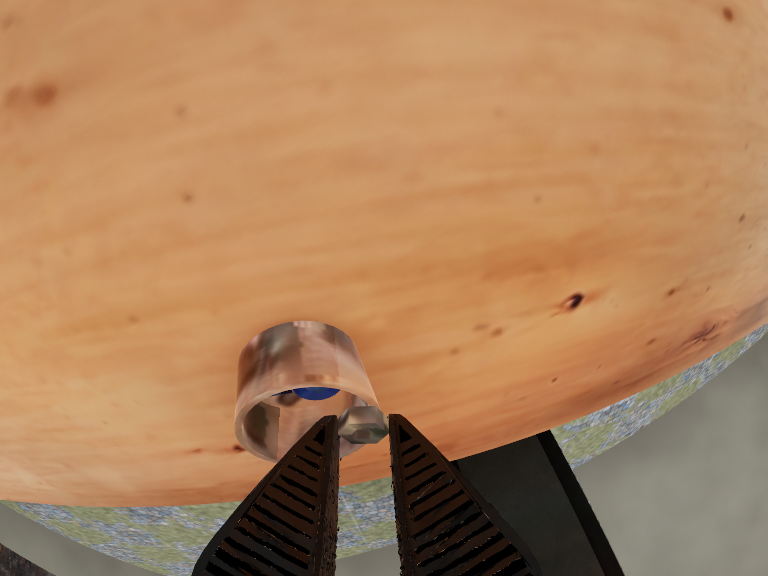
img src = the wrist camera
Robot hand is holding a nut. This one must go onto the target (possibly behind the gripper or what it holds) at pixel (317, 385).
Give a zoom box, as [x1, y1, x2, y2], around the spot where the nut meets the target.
[240, 290, 420, 470]
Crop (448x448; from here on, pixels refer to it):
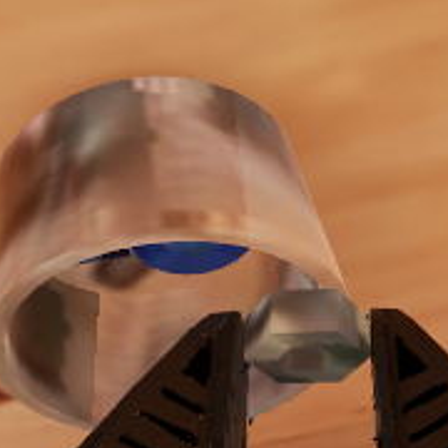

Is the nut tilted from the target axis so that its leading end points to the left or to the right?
Right

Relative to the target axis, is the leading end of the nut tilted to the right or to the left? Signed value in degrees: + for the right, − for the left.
10

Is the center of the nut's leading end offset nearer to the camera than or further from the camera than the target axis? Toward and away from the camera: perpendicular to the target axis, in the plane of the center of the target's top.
Nearer
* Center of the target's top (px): [193, 236]
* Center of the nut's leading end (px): [306, 317]
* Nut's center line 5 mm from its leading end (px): [307, 358]
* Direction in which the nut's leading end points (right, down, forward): [-0.04, -0.65, 0.76]
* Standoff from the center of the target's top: 20 mm
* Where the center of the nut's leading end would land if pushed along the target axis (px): [277, 178]
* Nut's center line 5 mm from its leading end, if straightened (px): [315, 356]
